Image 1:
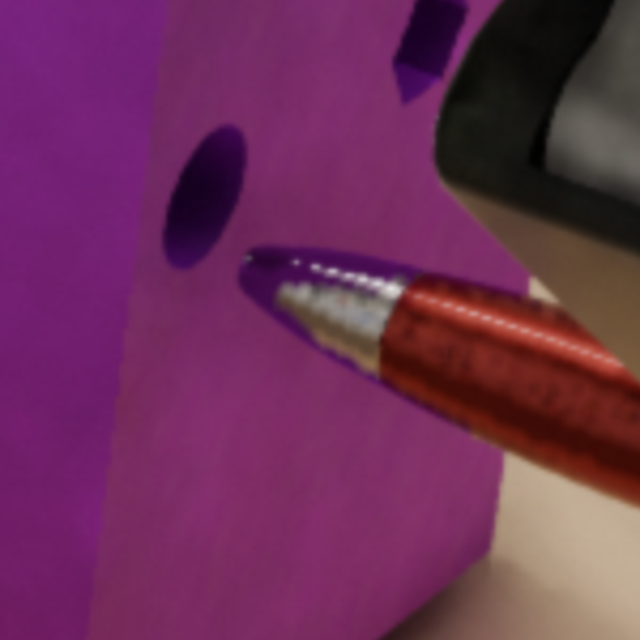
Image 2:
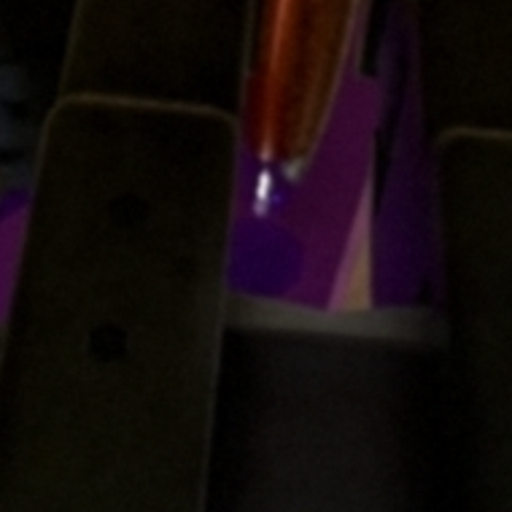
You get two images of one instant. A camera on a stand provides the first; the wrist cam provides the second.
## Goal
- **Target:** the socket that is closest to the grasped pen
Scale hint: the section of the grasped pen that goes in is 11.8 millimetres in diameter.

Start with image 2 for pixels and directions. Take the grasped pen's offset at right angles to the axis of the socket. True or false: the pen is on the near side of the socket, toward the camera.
False
